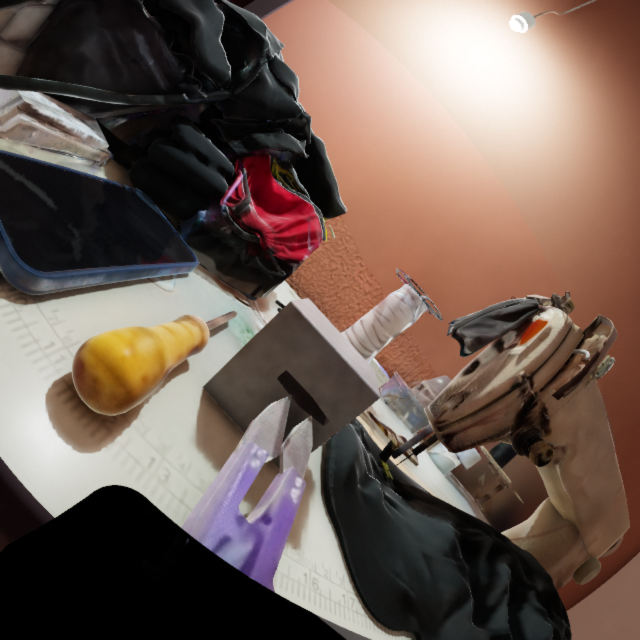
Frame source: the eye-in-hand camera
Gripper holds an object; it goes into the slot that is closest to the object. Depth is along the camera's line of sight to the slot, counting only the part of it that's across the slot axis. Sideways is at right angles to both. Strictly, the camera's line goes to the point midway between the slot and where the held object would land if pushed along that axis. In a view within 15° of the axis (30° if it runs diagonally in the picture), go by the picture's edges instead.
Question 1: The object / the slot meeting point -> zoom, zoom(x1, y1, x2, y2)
zoom(110, 320, 380, 590)
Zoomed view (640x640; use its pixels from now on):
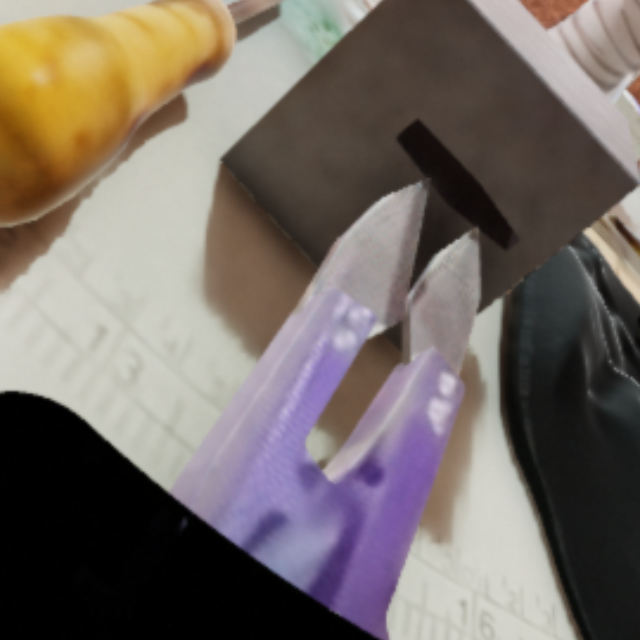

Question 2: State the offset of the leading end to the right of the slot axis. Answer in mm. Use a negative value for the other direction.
0.0

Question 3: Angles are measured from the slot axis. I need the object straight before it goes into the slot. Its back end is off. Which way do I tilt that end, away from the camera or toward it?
Toward the camera.

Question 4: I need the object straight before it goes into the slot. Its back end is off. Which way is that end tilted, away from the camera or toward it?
Away from the camera.
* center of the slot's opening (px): (458, 189)
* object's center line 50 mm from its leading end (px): (348, 405)
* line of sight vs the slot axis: 21°
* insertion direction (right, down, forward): [0.11, -0.08, 0.99]
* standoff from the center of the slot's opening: 9.0 mm
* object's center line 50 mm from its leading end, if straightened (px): (381, 342)
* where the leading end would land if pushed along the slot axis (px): (459, 187)
